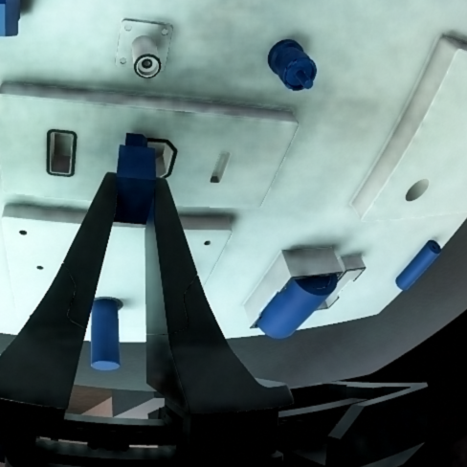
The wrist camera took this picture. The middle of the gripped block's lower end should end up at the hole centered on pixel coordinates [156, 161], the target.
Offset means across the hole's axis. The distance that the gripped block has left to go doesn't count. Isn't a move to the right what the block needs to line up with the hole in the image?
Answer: Yes

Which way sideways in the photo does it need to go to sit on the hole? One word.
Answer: right

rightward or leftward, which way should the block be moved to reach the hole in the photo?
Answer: rightward

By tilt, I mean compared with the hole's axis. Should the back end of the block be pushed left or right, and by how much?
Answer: Right, 5°

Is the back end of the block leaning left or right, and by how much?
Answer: Left, 5°

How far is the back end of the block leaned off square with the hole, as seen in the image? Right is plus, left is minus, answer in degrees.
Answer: -5°

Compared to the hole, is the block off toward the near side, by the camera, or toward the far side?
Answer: Toward the near side, 8.7 mm.

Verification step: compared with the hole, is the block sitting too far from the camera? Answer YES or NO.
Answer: NO

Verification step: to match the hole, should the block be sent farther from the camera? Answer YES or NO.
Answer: YES
